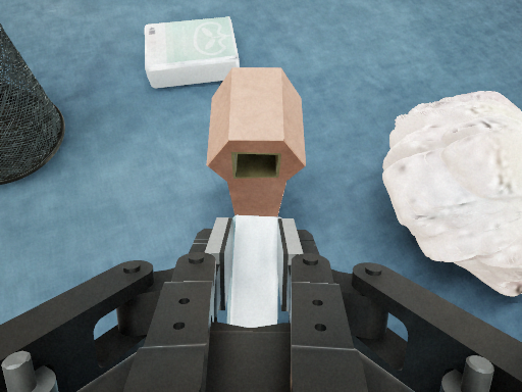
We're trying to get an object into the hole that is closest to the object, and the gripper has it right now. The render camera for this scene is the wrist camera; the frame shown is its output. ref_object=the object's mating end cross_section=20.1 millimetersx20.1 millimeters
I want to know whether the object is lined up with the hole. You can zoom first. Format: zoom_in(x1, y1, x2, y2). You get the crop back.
zoom_in(130, 100, 420, 390)
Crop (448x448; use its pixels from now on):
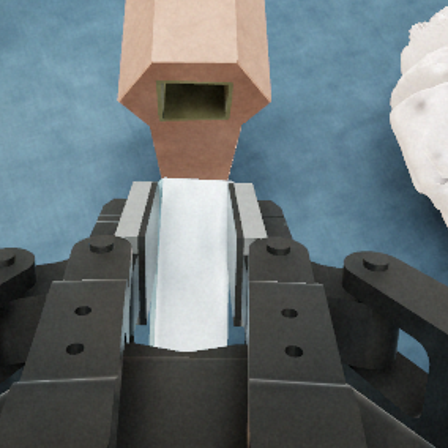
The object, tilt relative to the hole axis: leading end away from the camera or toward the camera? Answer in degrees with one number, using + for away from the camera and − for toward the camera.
-11
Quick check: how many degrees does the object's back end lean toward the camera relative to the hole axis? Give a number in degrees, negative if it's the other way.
-11
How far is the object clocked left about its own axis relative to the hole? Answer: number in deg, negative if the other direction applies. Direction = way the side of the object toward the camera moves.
-11
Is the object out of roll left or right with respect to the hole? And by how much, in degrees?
11° right
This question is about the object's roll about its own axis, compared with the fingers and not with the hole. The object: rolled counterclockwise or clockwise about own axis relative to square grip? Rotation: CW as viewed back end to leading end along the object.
clockwise
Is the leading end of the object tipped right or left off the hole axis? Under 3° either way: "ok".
ok
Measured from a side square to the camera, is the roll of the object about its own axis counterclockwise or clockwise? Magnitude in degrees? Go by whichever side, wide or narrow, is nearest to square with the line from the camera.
10° clockwise
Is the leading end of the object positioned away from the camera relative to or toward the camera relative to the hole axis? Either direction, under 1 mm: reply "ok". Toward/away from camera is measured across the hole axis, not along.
ok
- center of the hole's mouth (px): [194, 102]
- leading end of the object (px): [192, 182]
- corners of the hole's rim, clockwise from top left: [159, 83], [229, 83], [225, 119], [163, 119]
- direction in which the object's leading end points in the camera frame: [0.00, -0.95, 0.31]
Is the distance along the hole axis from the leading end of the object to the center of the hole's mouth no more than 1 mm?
no
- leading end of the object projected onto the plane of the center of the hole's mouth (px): [193, 102]
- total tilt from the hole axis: 11°
